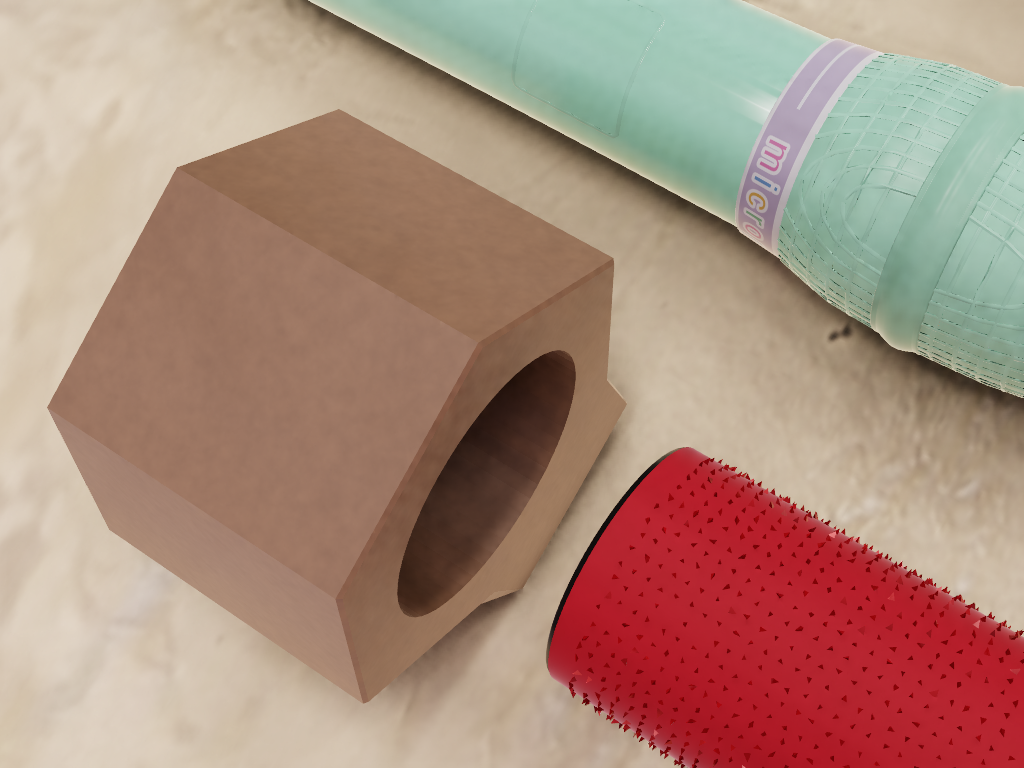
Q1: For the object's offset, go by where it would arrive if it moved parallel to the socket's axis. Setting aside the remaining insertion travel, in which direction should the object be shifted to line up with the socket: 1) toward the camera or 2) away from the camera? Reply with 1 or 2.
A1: 2
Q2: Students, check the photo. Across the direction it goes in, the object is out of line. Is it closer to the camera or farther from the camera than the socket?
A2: Closer
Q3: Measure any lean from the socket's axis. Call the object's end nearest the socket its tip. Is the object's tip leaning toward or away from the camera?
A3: It's leaning away from the camera.
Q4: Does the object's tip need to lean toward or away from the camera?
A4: It needs to lean toward the camera.
